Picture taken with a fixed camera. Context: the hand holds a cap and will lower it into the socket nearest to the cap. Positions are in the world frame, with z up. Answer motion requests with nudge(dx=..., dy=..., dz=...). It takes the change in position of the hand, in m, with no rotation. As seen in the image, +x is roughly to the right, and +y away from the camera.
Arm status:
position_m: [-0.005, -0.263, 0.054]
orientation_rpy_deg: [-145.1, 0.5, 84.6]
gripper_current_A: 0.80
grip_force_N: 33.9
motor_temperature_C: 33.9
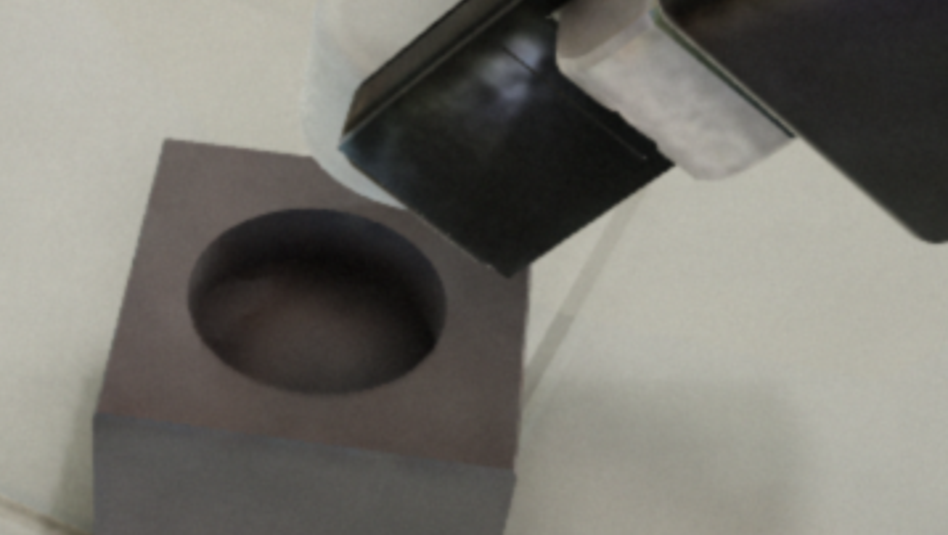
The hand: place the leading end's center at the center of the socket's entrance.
nudge(dx=-0.009, dy=-0.006, dz=-0.020)
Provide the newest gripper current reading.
0.80 A
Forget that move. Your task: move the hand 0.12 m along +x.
nudge(dx=0.120, dy=0.000, dz=0.000)
